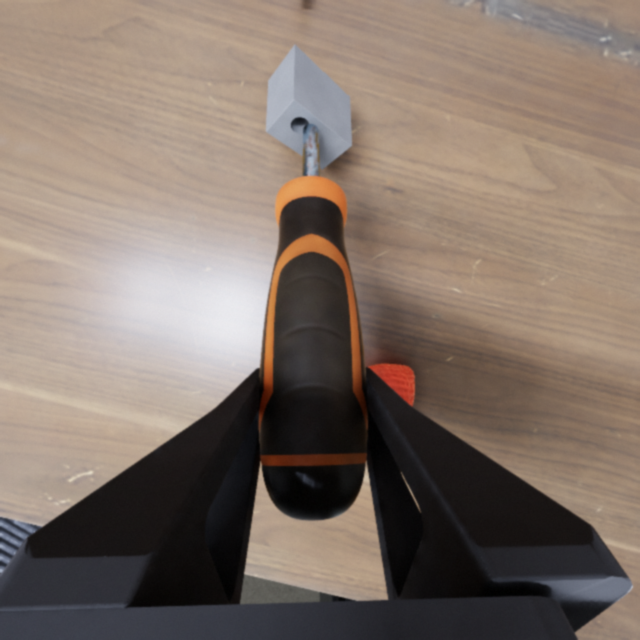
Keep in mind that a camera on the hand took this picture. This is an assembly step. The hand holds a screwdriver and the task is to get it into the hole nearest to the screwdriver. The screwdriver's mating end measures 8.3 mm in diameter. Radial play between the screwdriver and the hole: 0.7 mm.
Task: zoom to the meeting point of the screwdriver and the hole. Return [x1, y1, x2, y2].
[260, 90, 360, 190]
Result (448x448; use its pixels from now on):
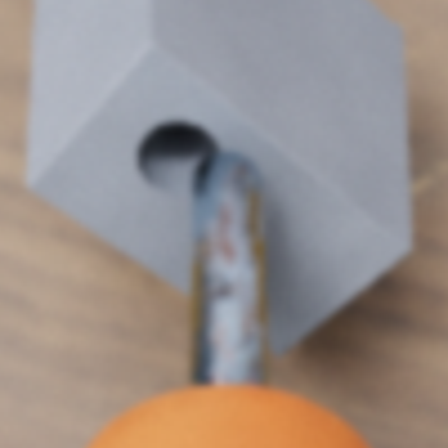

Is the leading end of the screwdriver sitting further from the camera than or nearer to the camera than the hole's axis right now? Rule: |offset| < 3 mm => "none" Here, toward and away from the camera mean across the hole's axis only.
none

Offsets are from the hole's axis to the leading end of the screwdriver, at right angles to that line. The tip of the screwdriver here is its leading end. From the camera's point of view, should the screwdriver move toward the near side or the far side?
Toward the near side.

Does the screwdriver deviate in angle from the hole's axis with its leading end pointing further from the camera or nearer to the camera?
Further

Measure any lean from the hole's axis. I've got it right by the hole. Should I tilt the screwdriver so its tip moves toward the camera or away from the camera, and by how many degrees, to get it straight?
Tip toward the camera, 8°

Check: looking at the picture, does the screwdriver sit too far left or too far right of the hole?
Too far right

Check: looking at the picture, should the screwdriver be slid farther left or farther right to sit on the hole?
Farther left
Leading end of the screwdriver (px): (227, 185)
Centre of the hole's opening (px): (179, 160)
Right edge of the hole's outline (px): (222, 161)
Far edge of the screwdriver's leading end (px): (226, 218)
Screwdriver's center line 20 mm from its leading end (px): (228, 306)
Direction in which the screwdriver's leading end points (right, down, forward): [-0.02, -0.92, 0.40]
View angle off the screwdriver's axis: 35°
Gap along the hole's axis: 2 mm
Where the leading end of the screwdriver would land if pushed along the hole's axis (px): (227, 172)
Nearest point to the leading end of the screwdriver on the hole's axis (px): (179, 172)
